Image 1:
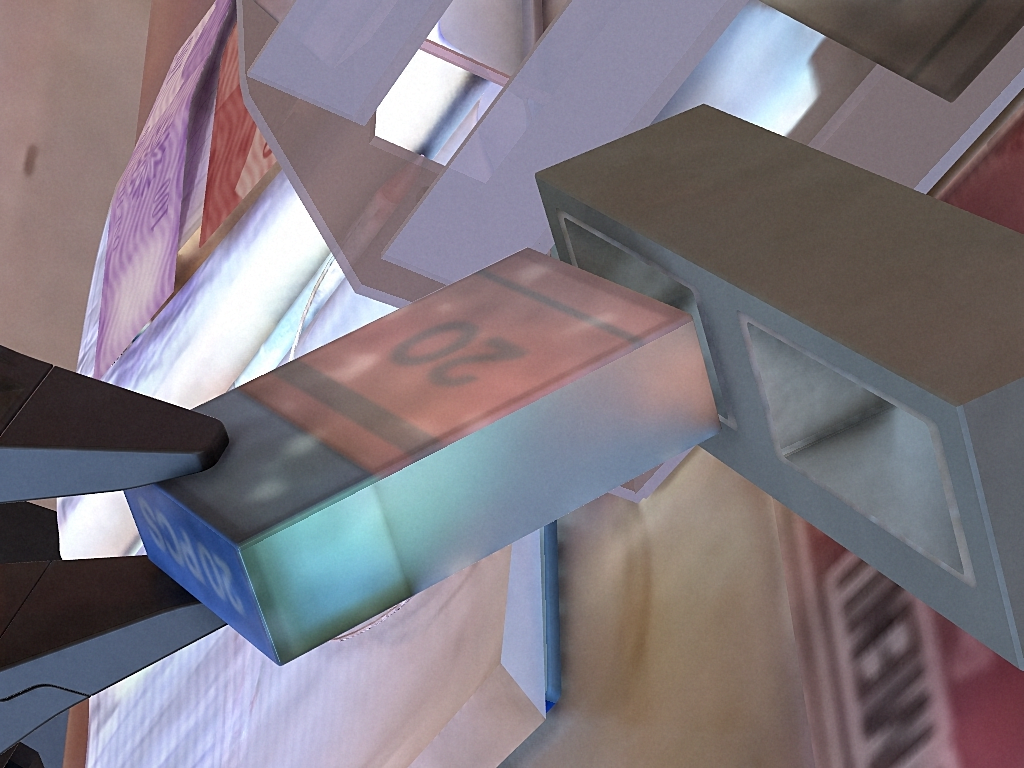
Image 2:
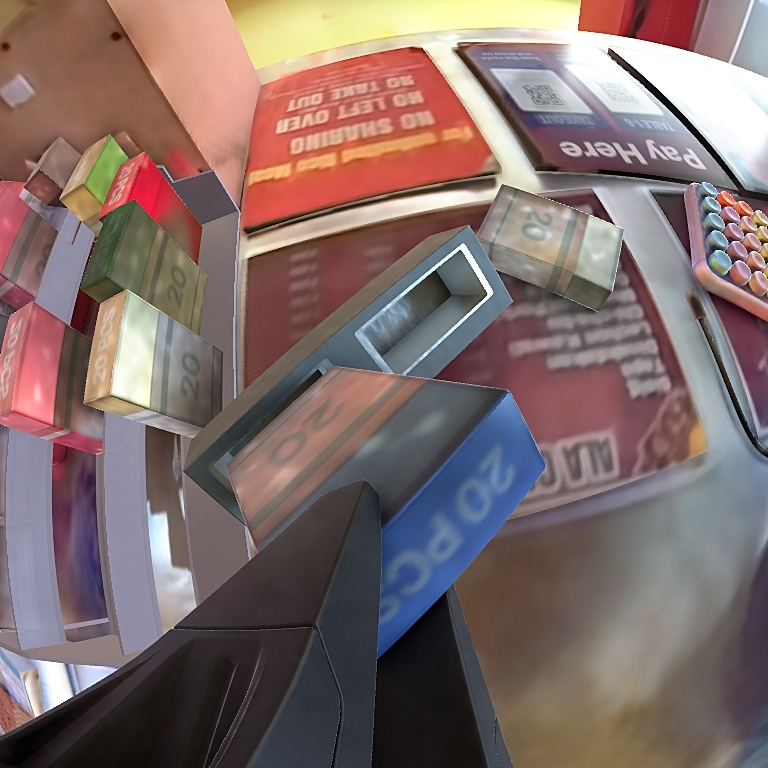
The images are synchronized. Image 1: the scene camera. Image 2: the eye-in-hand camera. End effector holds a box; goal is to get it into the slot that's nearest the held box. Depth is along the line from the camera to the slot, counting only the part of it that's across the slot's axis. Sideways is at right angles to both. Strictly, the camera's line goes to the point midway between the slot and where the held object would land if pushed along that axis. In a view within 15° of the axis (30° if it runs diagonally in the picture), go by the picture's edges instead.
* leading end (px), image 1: [620, 335]
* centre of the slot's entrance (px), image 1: [642, 314]
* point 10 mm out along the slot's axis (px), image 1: [591, 335]
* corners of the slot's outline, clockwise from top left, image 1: [562, 216], [692, 290], [729, 421], [598, 334]
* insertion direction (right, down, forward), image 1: [0.89, -0.39, 0.24]
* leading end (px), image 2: [299, 436]
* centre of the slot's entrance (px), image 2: [287, 438]
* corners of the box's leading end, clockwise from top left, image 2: [223, 466], [334, 364], [368, 409], [266, 507]
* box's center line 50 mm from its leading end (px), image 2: [356, 479]
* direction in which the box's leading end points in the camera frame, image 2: [-0.48, -0.09, 0.87]
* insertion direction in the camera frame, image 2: [-0.38, -0.19, 0.91]
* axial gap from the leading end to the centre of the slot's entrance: 6.3 mm
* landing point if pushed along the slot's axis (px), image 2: [296, 431]
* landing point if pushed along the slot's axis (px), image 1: [652, 321]

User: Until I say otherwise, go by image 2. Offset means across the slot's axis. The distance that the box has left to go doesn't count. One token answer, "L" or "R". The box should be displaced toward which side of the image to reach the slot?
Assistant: L

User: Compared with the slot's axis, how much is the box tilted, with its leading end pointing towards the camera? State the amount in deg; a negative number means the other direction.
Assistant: -2

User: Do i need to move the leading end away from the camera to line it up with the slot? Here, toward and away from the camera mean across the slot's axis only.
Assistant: yes

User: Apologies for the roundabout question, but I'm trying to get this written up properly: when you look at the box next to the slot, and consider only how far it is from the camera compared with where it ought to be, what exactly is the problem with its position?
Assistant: It's too close to the camera

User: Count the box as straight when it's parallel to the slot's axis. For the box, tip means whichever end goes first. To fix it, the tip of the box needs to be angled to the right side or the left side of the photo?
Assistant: It needs to be angled to the right side.

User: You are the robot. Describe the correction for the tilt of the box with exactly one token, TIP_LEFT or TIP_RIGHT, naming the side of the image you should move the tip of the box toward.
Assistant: TIP_RIGHT

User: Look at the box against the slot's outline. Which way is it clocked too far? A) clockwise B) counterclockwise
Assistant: A

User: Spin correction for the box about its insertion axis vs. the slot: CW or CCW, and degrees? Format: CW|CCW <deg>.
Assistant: CCW 2

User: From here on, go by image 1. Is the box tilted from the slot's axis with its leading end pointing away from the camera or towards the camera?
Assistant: away
